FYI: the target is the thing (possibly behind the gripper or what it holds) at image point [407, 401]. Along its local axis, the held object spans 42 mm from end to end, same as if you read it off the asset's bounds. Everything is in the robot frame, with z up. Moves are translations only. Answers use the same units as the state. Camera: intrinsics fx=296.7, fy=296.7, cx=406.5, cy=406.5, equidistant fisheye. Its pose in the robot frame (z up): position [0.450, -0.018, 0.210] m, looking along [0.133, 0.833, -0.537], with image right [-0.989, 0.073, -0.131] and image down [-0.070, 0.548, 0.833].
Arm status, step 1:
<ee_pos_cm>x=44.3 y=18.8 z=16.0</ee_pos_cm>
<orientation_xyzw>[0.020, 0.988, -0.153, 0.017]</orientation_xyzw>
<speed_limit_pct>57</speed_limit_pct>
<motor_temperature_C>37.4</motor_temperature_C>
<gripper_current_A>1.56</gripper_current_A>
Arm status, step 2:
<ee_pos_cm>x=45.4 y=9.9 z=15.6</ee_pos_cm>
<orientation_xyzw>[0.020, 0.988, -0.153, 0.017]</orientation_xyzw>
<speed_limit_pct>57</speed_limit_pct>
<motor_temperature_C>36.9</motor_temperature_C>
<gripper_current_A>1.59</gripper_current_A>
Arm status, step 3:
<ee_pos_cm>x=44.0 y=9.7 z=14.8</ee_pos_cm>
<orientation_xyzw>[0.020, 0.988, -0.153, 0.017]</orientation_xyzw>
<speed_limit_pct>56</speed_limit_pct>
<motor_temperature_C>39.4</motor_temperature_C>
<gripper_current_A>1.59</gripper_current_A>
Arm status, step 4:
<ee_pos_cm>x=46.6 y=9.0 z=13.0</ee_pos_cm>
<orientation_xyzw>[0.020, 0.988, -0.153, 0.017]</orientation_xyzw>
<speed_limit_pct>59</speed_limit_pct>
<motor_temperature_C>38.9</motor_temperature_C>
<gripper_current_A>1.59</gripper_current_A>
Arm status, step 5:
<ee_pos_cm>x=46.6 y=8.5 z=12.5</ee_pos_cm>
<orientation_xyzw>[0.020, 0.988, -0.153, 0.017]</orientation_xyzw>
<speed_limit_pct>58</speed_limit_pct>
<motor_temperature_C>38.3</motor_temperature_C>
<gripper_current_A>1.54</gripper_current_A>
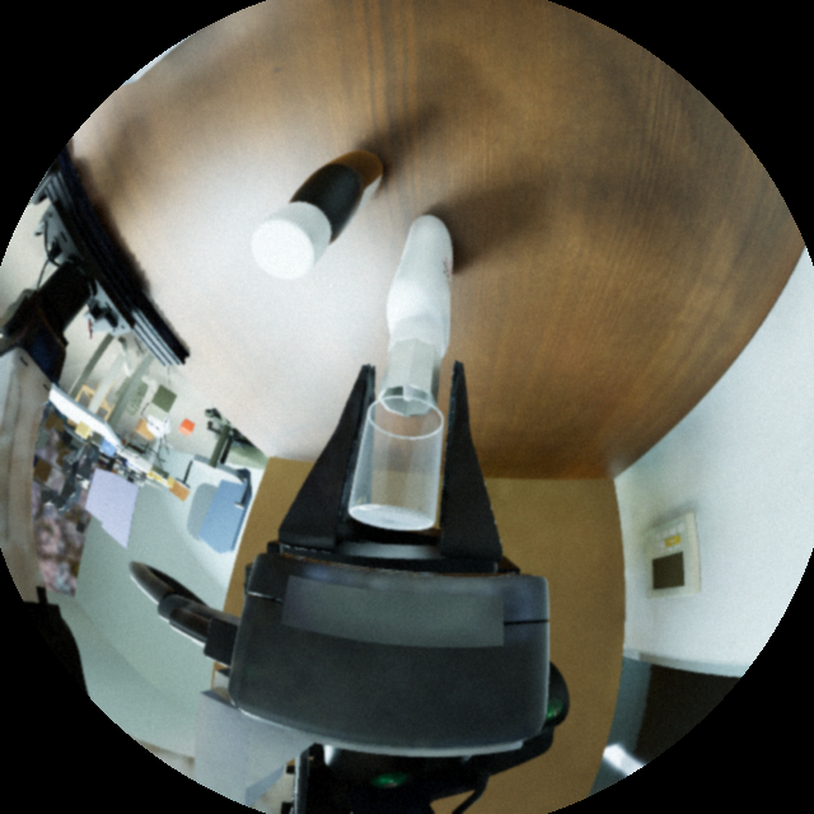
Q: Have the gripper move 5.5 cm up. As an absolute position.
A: x=46.6 y=8.5 z=18.0
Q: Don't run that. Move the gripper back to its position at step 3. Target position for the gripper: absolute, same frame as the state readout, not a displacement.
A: x=44.0 y=9.7 z=14.8
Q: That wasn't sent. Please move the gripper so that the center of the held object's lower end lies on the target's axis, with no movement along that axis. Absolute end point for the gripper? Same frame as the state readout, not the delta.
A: x=46.7 y=8.7 z=12.5
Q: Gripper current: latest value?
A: 1.54 A
